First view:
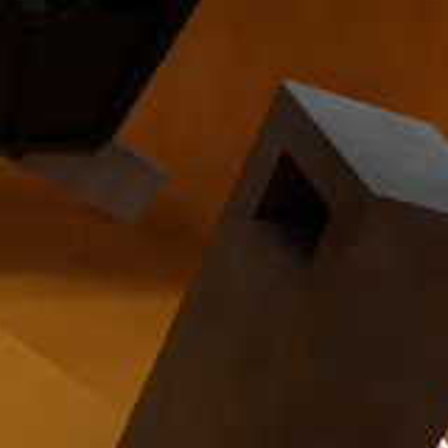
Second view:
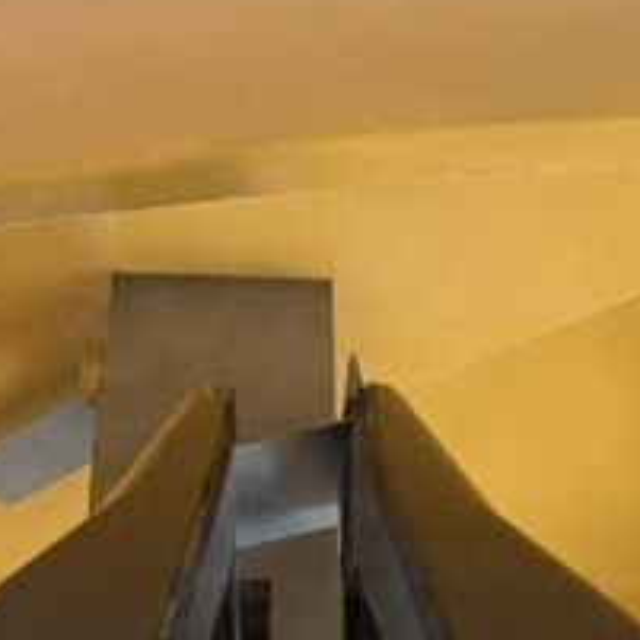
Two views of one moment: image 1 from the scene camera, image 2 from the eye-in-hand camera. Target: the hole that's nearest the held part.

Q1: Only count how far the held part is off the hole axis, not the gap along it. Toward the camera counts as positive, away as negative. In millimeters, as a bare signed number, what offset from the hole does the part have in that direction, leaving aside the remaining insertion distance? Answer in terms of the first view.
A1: -9.0
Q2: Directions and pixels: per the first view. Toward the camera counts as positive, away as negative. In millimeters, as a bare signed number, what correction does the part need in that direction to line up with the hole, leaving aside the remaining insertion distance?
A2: 9.0
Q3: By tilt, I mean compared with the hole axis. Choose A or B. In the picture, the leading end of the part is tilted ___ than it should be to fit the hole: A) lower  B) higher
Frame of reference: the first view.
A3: A
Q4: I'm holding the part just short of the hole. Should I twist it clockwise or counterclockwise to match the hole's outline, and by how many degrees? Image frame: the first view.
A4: Clockwise, 15 degrees.
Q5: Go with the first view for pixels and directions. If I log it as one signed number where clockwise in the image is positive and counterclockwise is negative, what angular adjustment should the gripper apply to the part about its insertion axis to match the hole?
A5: 15°
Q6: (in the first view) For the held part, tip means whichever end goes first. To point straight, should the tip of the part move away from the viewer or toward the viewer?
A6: toward
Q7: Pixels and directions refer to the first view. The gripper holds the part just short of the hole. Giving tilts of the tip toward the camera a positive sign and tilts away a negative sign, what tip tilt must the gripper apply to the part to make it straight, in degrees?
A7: +8°
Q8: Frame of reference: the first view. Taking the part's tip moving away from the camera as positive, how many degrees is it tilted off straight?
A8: 8°
